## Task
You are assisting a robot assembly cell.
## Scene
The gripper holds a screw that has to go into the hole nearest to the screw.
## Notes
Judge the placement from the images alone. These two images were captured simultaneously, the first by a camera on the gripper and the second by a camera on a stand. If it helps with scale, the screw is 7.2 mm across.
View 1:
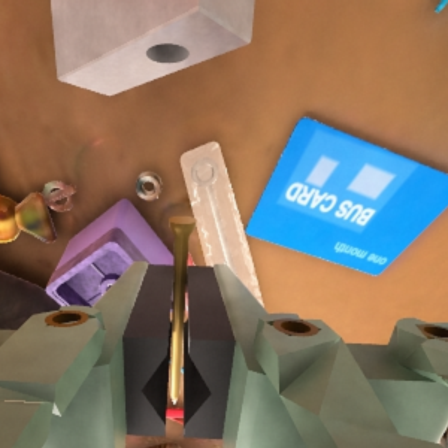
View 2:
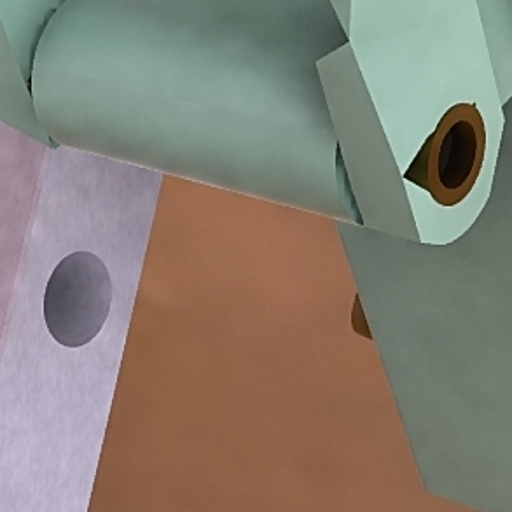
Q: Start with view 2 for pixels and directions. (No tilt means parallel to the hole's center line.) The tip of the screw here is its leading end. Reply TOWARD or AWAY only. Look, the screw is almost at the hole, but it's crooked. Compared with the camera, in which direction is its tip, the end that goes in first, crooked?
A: TOWARD
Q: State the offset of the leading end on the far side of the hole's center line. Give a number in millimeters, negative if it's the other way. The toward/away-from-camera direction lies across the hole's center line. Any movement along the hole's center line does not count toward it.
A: +1.1
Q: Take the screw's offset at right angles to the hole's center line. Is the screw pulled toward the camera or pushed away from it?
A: pushed
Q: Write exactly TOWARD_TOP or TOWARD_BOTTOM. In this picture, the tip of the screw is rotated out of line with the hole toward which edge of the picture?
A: TOWARD_TOP
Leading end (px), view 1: (182, 219)
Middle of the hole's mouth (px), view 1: (167, 54)
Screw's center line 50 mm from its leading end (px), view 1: (176, 368)
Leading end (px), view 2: (373, 297)
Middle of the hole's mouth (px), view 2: (78, 299)
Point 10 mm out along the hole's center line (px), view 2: (150, 313)
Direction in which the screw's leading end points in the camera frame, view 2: [-0.77, -0.30, 0.56]
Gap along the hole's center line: 35.1 mm
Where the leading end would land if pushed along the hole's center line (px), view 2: (95, 249)
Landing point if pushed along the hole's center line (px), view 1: (187, 47)
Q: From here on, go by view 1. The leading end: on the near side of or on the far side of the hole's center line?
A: Near side
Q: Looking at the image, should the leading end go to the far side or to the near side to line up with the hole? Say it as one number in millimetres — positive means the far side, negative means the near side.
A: +3.1
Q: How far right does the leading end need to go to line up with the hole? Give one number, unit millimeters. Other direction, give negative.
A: -4.4
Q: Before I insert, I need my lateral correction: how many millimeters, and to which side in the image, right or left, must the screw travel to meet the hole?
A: 4.4 mm, left
